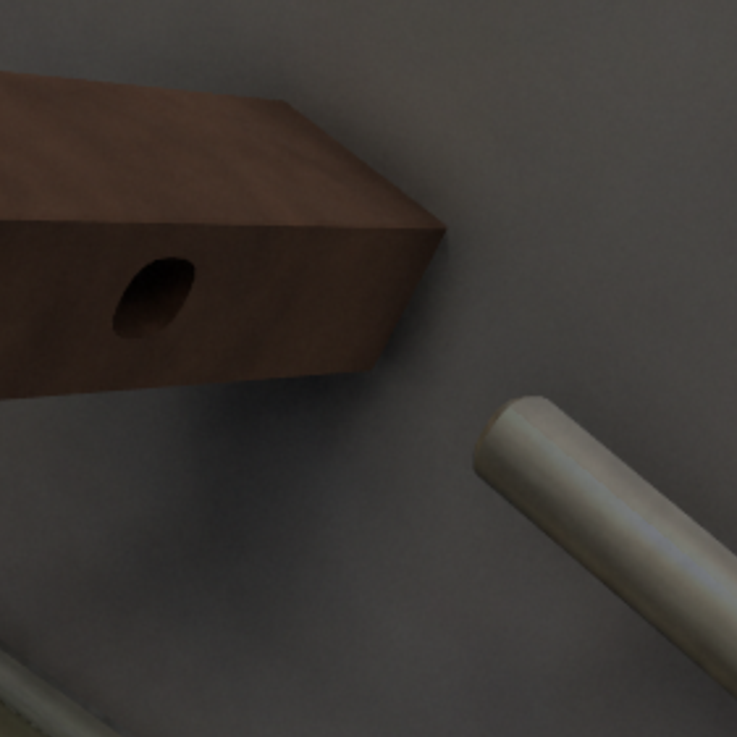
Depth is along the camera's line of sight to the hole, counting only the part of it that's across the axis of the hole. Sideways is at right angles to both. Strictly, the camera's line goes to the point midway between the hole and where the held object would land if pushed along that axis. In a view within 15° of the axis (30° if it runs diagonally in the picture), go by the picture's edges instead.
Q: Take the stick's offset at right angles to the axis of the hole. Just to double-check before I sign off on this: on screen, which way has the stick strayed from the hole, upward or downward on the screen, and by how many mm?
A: Upward, 9 mm

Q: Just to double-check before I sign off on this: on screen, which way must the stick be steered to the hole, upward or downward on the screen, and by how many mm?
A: Downward, 9 mm
